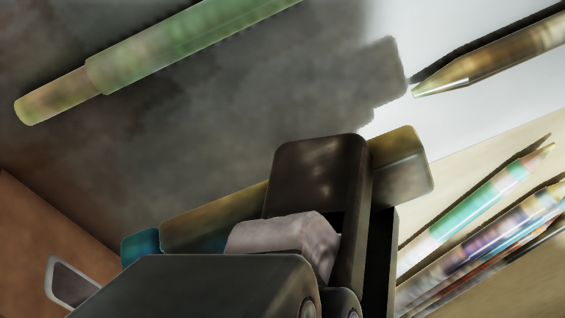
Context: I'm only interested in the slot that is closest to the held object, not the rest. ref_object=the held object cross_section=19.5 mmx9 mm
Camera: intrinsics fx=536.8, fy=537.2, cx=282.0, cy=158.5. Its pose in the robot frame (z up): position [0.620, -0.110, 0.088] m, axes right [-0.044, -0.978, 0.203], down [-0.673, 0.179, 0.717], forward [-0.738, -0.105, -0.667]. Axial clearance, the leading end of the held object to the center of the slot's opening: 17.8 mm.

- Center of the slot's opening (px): (80, 293)
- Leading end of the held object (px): (138, 267)
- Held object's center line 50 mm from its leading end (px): (321, 197)
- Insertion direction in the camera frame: [-0.90, 0.40, 0.16]
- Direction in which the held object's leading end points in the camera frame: [-0.91, 0.37, 0.17]
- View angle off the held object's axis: 62°
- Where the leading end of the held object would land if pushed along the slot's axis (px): (79, 292)
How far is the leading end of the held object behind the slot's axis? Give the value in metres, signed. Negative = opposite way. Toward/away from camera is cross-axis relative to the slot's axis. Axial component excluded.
-0.0002
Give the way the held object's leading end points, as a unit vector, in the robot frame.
[-0.34, 0.94, -0.04]
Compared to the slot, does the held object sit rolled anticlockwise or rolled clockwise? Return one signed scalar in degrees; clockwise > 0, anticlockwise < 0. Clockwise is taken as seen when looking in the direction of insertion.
-4
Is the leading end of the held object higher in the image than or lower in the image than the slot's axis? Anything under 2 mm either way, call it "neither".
neither
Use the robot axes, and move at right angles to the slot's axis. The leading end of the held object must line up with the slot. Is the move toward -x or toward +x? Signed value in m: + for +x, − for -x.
-0.0002
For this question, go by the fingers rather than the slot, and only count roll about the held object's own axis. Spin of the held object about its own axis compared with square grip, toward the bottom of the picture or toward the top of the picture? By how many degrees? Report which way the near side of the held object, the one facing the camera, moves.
Down, 9°
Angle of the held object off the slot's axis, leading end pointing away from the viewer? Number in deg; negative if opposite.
+1
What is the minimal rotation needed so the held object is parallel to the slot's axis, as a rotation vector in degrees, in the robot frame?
[2, 1, 0]
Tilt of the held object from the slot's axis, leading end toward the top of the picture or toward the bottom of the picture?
Up
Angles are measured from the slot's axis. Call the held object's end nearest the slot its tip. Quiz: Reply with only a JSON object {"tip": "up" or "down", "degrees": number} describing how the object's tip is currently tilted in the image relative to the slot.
{"tip": "up", "degrees": 2}
